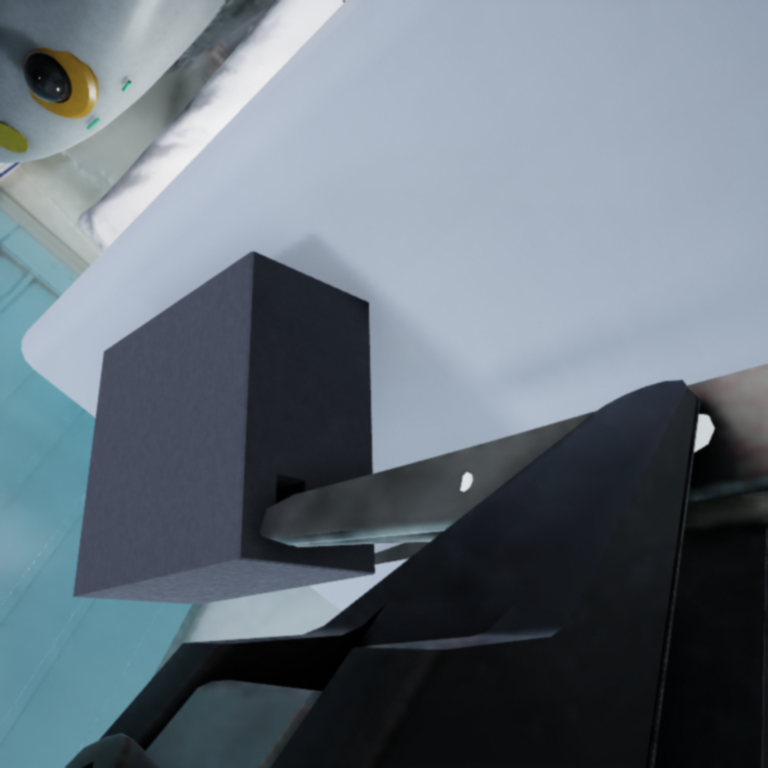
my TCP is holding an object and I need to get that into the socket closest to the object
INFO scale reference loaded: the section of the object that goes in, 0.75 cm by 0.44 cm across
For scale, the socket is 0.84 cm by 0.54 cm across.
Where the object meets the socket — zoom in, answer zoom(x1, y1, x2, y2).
zoom(120, 350, 370, 600)
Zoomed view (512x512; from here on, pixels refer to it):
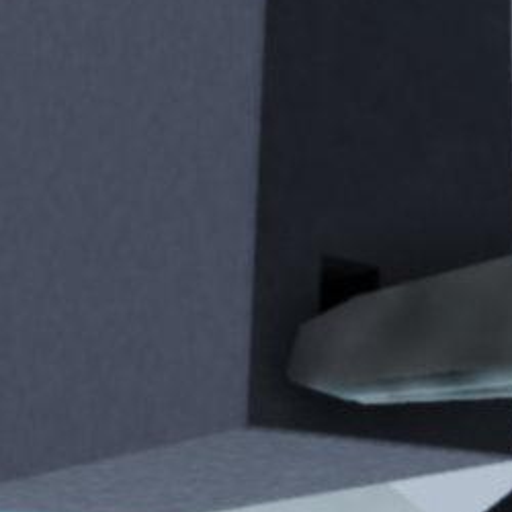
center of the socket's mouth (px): (349, 318)
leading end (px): (308, 358)
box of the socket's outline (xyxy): [317, 254, 379, 379]
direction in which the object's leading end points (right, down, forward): [-0.62, 0.22, 0.75]
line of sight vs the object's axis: 30°
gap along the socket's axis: 1.7 mm
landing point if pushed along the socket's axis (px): (292, 362)

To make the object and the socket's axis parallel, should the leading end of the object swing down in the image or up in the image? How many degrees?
3° down

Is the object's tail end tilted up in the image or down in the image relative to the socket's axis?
down

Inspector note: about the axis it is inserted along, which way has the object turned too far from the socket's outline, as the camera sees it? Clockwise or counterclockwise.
clockwise

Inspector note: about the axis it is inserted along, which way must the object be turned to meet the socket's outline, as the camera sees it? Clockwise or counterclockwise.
counterclockwise

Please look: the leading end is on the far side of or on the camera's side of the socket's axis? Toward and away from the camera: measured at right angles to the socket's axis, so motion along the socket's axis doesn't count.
camera's side

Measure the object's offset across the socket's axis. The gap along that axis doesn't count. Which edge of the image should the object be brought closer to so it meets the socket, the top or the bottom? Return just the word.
top

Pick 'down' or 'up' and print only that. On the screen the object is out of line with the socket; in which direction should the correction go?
up

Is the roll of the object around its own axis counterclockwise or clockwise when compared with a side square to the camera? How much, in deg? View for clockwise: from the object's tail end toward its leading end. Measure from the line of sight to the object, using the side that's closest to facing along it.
27° clockwise

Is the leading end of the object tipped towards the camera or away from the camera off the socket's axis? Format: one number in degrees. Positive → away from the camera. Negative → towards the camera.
+8

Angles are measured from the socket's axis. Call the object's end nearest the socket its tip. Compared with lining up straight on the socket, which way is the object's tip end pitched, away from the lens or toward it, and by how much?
Away from the lens, 8°
